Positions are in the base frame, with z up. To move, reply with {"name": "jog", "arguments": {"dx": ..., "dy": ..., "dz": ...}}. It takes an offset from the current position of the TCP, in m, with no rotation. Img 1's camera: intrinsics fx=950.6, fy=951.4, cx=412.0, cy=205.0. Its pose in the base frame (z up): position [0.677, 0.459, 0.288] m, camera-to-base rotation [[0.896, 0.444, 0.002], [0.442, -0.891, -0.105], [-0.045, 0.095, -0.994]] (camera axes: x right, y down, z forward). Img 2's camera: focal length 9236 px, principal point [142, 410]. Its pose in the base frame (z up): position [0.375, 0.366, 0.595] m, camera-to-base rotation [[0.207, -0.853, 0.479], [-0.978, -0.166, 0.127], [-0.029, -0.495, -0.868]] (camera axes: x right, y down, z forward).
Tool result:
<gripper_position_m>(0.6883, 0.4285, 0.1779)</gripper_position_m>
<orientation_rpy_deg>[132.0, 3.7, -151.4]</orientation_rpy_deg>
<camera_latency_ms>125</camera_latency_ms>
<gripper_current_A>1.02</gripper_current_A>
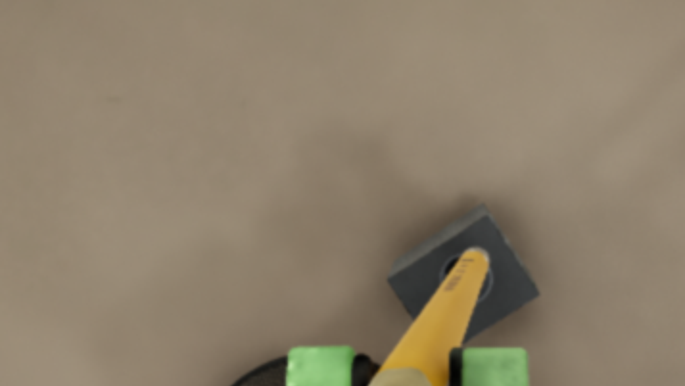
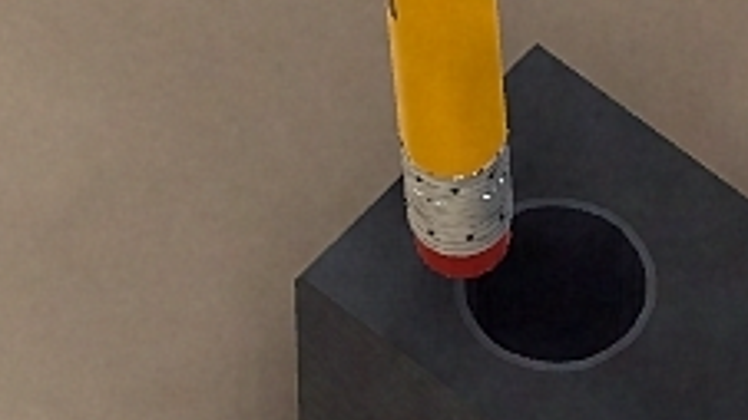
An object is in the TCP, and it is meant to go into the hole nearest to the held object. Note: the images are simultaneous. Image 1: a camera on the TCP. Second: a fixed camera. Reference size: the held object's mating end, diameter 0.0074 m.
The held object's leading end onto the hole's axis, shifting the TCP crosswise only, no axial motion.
{"name": "jog", "arguments": {"dx": 0.0003, "dy": -0.0065, "dz": 0.0000}}
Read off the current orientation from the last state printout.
[132.0, 3.7, -151.4]
